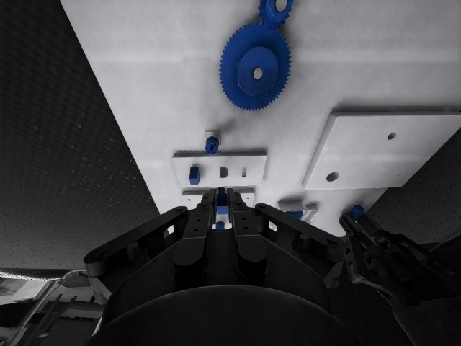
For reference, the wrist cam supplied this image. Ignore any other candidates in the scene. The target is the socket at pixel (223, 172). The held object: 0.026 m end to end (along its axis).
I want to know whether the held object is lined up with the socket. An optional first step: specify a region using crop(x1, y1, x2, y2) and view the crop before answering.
crop(170, 120, 270, 220)
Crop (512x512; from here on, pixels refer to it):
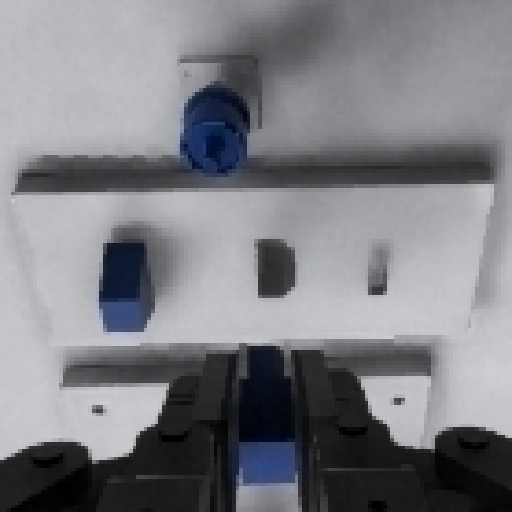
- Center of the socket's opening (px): (275, 270)
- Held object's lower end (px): (265, 364)
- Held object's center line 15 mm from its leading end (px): (266, 419)
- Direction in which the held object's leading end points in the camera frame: [-0.06, -0.77, 0.64]
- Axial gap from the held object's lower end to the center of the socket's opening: 24.7 mm
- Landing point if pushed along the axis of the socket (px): (265, 299)
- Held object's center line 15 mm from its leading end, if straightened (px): (265, 410)

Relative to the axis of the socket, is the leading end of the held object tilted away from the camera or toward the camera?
Toward

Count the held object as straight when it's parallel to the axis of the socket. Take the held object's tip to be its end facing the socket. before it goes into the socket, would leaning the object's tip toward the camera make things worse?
yes

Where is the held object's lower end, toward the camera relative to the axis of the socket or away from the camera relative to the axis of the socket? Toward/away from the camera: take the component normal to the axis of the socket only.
Away

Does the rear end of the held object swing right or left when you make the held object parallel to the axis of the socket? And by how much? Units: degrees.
1 degree left
